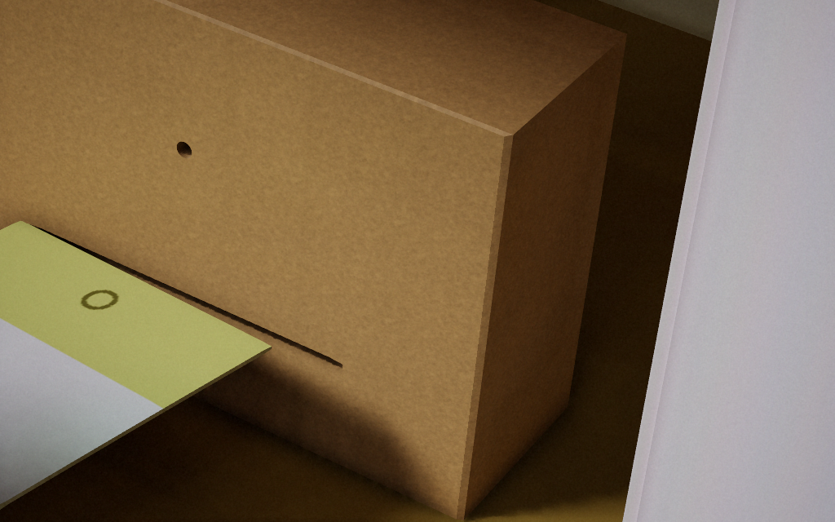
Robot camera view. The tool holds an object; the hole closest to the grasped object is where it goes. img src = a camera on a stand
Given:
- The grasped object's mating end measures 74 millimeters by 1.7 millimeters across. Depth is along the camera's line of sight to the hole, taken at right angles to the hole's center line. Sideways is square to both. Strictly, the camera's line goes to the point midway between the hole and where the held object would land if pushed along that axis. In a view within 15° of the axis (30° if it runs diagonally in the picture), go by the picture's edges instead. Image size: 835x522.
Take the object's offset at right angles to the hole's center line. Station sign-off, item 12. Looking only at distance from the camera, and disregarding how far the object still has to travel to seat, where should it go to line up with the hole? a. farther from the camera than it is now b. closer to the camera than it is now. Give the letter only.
a
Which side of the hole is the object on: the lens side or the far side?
the lens side
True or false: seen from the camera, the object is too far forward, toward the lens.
True
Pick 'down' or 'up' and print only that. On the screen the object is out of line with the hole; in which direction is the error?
up
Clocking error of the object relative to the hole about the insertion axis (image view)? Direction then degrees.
CCW 9 deg
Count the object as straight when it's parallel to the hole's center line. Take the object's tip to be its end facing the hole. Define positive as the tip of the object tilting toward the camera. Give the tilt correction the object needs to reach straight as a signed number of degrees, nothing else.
-10
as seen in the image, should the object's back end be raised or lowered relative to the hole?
it should be lowered.
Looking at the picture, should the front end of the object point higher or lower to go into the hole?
higher
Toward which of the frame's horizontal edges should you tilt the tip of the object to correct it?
Toward the top edge
